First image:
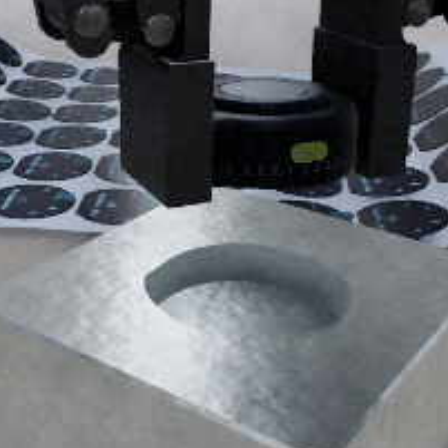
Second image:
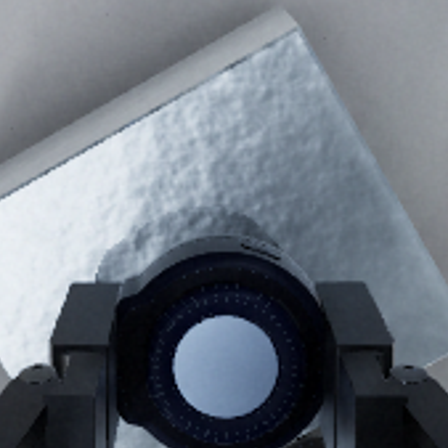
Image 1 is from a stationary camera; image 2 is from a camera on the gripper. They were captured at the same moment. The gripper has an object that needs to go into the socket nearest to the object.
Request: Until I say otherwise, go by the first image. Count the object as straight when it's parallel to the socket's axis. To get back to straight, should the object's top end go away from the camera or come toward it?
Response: Toward
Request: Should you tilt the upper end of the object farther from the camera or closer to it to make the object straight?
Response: closer
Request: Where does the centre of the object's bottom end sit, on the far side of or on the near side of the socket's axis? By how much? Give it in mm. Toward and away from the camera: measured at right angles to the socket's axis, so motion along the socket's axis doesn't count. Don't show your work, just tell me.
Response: far side, 4.3 mm
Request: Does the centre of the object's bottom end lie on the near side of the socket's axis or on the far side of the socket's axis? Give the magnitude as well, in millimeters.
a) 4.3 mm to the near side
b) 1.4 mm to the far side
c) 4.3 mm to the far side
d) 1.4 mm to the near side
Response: c
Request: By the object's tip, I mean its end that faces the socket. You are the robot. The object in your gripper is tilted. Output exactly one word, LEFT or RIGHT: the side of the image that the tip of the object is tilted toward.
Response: RIGHT
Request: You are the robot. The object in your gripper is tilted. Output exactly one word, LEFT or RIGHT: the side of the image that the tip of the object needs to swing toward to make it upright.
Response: LEFT
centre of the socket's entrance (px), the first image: (247, 286)
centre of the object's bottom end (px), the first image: (257, 162)
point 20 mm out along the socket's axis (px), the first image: (254, 168)
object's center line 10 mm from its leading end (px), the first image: (258, 102)
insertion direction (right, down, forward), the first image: [-0.03, 0.98, 0.21]
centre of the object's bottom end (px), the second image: (216, 333)
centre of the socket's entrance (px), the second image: (195, 301)
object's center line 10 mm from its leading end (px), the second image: (218, 360)
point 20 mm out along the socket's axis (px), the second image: (198, 357)
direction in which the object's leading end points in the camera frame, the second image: [0.00, -0.06, 1.00]
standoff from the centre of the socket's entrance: 19.5 mm
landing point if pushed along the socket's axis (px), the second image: (211, 281)
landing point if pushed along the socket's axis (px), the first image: (250, 274)
